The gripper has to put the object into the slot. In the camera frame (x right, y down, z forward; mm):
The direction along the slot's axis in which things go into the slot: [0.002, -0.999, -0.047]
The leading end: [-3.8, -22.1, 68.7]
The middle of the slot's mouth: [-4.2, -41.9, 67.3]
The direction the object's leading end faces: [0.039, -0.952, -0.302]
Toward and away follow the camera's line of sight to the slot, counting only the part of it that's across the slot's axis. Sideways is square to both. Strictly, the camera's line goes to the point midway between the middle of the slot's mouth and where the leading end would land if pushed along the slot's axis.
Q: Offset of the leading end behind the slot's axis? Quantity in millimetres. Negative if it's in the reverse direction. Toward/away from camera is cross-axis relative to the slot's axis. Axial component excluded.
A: 0
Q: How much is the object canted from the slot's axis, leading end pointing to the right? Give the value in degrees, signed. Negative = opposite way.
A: 1
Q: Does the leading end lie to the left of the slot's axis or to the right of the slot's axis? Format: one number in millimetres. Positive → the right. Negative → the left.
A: 0
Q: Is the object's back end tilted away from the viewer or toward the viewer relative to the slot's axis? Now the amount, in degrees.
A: 15 deg away
